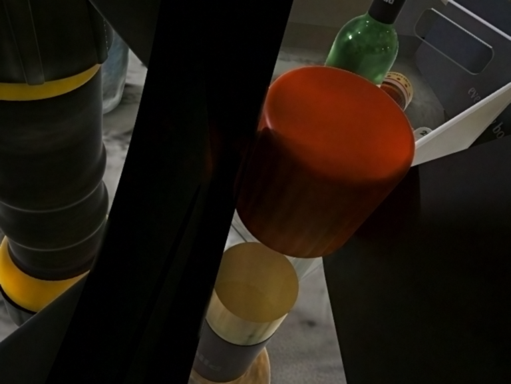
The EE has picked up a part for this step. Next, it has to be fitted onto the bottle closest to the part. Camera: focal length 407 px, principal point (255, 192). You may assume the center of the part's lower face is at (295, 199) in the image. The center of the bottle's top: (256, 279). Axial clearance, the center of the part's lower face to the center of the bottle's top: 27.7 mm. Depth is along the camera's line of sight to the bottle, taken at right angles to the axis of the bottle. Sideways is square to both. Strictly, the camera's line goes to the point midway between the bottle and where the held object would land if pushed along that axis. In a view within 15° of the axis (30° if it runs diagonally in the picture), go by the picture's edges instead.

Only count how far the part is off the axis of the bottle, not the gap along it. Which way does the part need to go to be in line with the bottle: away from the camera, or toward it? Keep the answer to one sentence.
It needs to go toward the camera.

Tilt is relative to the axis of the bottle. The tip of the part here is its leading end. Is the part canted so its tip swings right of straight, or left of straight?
Left

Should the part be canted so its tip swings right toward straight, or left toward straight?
Right

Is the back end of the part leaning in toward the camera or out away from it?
toward

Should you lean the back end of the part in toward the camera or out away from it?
away

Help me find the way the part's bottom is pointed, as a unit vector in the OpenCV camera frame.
[-0.23, 0.54, 0.81]

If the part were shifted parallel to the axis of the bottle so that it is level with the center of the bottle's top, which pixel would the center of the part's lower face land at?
(259, 270)

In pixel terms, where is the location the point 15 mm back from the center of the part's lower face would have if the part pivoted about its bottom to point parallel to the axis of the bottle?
(325, 142)

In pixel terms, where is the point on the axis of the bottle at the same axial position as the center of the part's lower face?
(293, 209)
